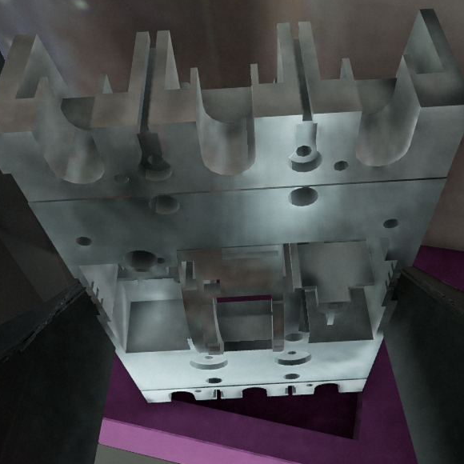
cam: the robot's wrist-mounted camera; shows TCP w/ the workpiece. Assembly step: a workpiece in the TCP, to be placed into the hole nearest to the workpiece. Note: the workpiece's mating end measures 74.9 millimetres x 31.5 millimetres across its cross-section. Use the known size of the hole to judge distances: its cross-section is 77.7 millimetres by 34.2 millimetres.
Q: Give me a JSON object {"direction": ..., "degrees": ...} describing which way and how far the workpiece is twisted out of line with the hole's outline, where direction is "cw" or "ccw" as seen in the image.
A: {"direction": "ccw", "degrees": 16}

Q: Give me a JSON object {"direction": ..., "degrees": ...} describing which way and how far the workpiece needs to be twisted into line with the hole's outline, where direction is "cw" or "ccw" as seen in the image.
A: {"direction": "cw", "degrees": 16}

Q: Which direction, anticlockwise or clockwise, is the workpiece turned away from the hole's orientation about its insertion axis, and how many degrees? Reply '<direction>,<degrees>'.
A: anticlockwise,16

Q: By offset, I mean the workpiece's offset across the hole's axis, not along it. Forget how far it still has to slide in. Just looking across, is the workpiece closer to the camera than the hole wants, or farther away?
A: farther away

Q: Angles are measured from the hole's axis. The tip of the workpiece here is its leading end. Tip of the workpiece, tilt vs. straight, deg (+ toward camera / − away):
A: -4°
